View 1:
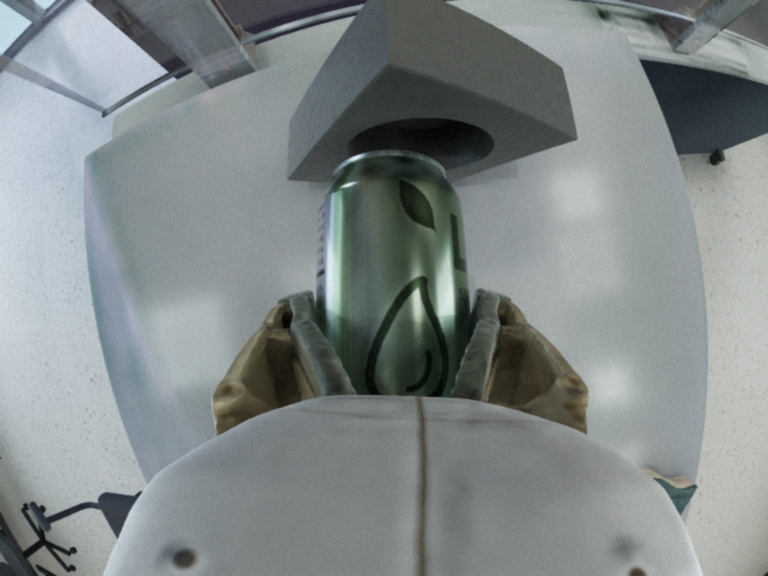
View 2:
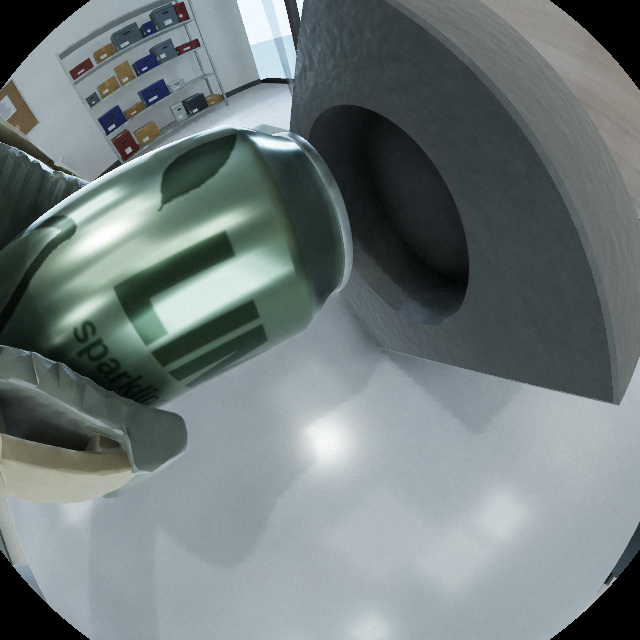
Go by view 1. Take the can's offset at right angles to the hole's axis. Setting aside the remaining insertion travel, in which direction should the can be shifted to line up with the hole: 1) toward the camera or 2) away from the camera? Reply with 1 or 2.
2
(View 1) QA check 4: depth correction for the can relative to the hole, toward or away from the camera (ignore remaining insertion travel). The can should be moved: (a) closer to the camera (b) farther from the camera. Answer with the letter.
b
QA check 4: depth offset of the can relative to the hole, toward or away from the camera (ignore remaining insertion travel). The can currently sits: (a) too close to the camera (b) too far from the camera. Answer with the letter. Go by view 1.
a
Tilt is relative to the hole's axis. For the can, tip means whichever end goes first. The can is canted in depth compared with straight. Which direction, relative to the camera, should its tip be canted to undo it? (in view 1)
Toward the camera
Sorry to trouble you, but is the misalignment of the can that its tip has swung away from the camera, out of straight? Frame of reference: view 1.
Yes
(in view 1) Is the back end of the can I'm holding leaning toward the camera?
Yes.
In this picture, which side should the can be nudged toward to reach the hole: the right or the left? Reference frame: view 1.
It should be nudged toward the right.
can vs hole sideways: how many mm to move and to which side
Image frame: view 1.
16 mm, right
